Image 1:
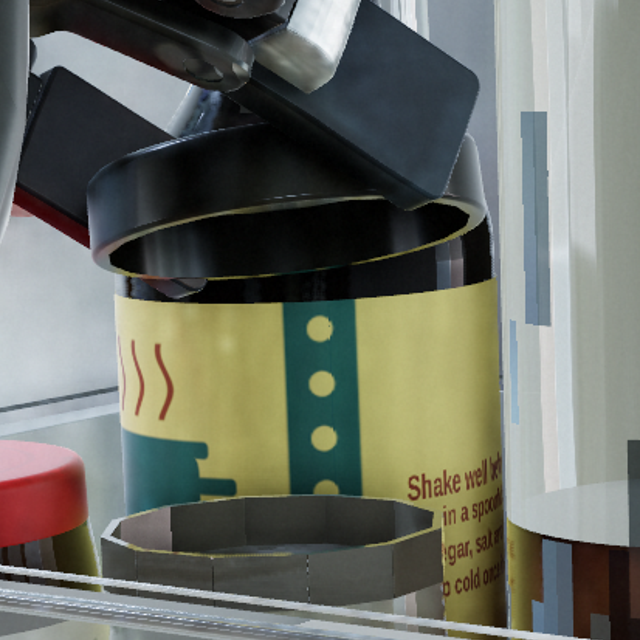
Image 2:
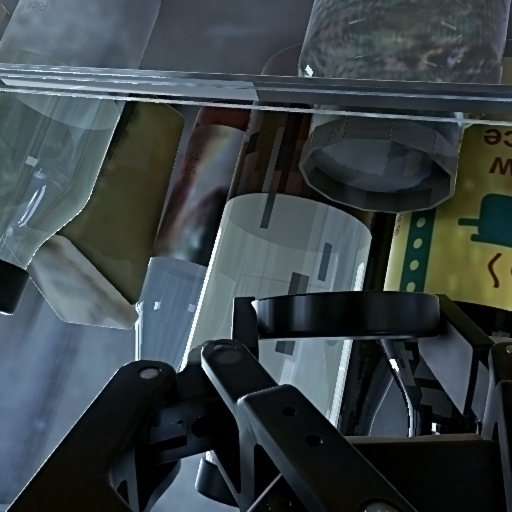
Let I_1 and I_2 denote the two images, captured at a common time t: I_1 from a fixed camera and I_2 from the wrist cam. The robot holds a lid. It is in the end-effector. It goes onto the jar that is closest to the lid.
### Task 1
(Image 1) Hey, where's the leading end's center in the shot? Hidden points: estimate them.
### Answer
[288, 240]
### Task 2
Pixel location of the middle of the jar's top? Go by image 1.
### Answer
[273, 522]
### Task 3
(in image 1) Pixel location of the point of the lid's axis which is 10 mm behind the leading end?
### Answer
[281, 174]
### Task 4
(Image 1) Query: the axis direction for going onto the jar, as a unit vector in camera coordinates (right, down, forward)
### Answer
[0.05, 0.98, 0.17]
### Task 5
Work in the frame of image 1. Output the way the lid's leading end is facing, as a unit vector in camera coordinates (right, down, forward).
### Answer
[0.10, 0.99, -0.11]
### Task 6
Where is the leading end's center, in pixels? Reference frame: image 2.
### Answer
[341, 300]
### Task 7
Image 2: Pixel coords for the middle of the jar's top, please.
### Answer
[374, 181]
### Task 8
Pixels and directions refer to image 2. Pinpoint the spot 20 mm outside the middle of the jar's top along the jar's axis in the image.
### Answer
[363, 235]
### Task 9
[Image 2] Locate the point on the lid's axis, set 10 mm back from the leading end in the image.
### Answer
[343, 332]
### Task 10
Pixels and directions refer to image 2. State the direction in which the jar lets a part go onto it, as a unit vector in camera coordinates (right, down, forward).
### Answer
[0.25, -0.93, 0.28]
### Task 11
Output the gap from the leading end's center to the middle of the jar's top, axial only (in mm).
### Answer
42.5 mm
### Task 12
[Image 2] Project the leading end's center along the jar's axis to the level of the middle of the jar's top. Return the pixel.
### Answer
[366, 183]
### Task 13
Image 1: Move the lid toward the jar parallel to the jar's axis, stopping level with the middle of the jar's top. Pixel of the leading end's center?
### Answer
[297, 521]
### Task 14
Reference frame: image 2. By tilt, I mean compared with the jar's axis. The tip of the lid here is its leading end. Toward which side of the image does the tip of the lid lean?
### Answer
Left
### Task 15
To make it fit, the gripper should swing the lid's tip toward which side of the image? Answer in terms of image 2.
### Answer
Right
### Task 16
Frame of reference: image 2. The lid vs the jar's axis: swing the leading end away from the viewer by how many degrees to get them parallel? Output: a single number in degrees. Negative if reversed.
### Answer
8
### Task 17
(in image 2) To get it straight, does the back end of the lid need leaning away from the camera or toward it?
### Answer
Toward the camera
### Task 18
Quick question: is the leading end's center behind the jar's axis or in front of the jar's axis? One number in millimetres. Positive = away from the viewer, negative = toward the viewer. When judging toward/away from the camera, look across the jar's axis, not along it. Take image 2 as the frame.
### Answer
2.8
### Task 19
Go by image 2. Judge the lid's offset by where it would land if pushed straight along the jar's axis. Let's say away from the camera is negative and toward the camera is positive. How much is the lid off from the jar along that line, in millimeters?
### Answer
-2.8 mm
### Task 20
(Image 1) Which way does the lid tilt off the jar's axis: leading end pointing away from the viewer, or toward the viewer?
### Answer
toward
